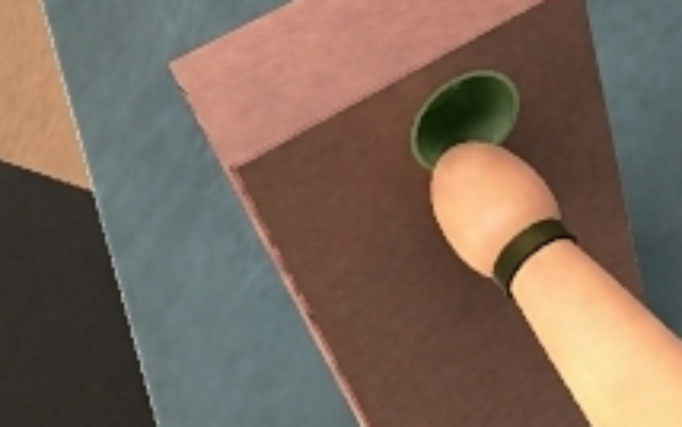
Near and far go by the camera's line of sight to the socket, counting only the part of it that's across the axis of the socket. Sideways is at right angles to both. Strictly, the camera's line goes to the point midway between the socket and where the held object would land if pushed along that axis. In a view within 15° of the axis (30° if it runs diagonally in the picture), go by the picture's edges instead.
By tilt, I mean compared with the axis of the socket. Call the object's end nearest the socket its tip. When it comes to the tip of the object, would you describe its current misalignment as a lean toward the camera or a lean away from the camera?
Toward
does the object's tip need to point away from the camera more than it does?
yes
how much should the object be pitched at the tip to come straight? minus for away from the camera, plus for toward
-10°
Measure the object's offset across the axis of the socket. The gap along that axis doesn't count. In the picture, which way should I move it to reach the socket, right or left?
right
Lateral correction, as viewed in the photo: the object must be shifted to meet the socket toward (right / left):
Right
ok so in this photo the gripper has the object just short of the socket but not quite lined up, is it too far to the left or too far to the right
too far to the left
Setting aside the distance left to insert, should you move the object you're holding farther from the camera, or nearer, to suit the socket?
Nearer
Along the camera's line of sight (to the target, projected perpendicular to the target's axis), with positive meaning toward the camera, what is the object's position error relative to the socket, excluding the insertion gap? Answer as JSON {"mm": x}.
{"mm": -2.3}
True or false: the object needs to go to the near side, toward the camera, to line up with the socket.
True
